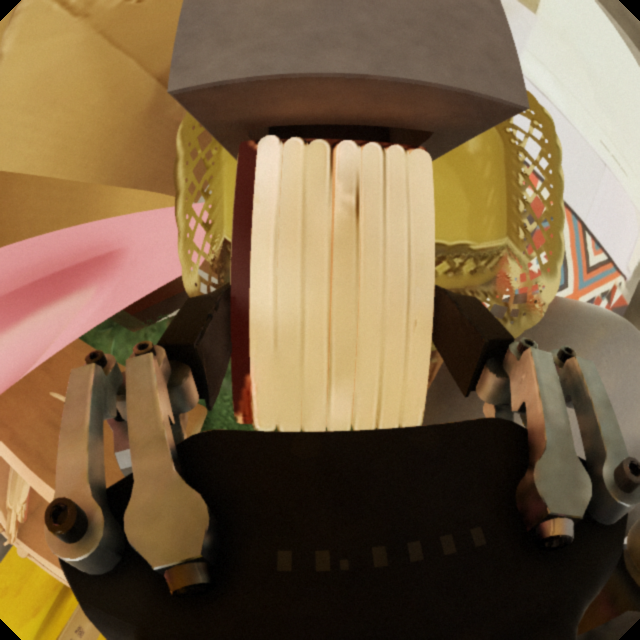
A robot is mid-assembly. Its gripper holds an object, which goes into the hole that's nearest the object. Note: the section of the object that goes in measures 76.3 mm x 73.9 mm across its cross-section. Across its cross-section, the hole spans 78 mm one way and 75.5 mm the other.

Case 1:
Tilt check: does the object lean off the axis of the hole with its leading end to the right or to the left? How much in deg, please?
1 degree right
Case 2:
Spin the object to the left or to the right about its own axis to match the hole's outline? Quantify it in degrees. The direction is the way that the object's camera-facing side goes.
1 degree left
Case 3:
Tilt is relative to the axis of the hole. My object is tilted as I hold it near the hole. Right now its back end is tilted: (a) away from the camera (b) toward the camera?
b
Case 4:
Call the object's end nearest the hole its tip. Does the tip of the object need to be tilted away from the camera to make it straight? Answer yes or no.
no
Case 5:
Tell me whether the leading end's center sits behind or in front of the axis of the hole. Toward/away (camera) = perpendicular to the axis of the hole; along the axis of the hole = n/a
In front
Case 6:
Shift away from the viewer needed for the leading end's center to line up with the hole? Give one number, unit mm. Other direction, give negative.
+7.8
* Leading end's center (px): (329, 170)
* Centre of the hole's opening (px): (335, 150)
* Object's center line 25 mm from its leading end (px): (329, 219)
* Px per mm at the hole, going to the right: 2.0
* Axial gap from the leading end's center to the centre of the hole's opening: 12.8 mm
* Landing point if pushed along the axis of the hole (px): (328, 146)
